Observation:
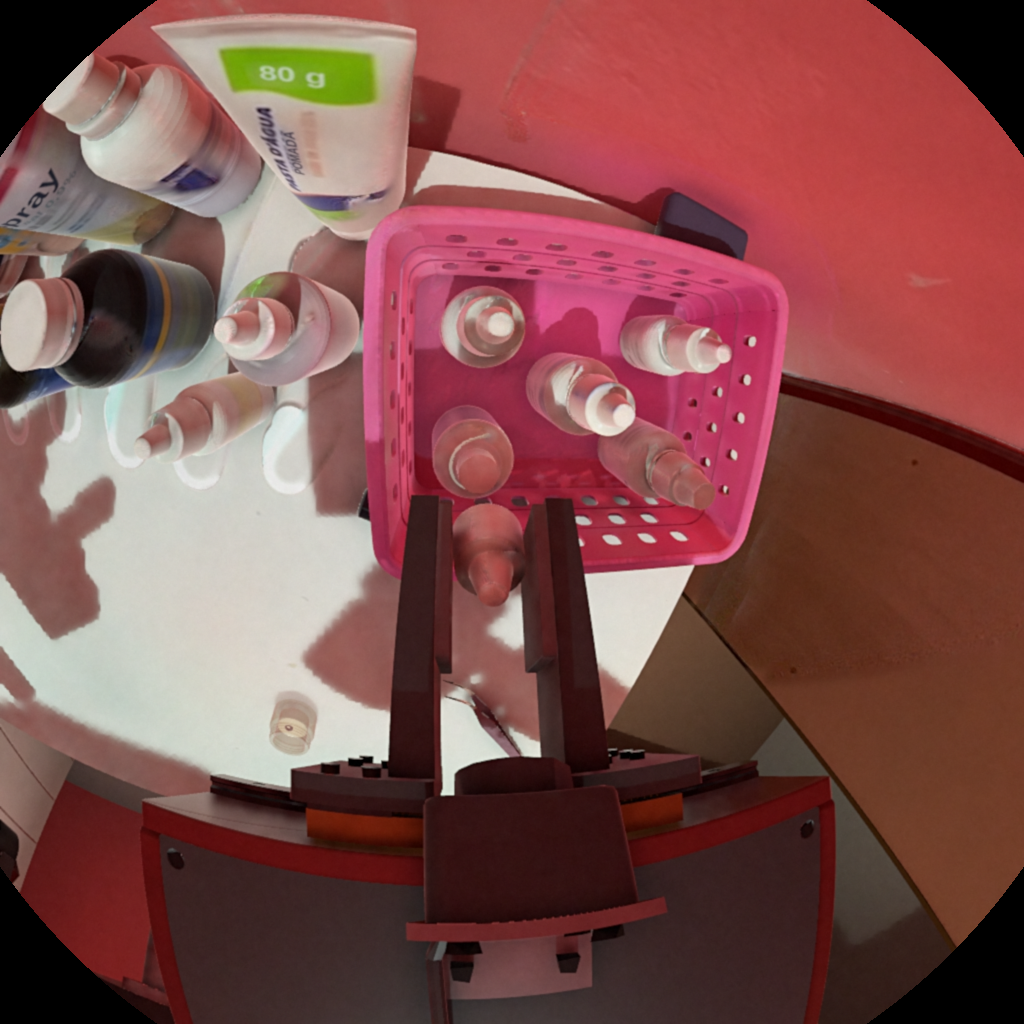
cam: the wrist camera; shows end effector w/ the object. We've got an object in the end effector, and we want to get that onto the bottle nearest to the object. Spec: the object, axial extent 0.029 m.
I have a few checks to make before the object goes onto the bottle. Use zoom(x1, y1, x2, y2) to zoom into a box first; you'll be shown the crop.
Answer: zoom(360, 390, 600, 630)
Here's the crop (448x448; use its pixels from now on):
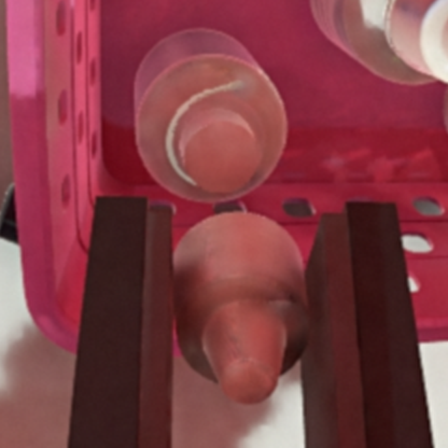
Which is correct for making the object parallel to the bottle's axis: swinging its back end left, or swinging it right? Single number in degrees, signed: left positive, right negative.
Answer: -5
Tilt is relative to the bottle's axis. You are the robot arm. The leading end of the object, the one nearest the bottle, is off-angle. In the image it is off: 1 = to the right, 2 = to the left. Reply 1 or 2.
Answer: 1
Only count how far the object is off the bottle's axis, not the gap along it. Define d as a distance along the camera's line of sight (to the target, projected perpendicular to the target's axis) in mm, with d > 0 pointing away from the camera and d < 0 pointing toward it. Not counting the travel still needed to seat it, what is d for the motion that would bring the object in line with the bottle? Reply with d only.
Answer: -7.7
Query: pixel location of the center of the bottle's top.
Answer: (221,158)
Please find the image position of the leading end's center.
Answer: (236,272)
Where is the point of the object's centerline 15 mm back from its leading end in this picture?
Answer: (242,323)
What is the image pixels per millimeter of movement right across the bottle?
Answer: 5.6
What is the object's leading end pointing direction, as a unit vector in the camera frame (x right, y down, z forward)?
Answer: [-0.10, -0.41, 0.91]
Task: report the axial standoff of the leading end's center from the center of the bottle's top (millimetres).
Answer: 28.3
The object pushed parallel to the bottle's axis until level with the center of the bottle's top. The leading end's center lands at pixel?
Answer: (216,202)
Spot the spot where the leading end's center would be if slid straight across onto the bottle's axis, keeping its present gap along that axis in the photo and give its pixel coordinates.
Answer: (243,220)
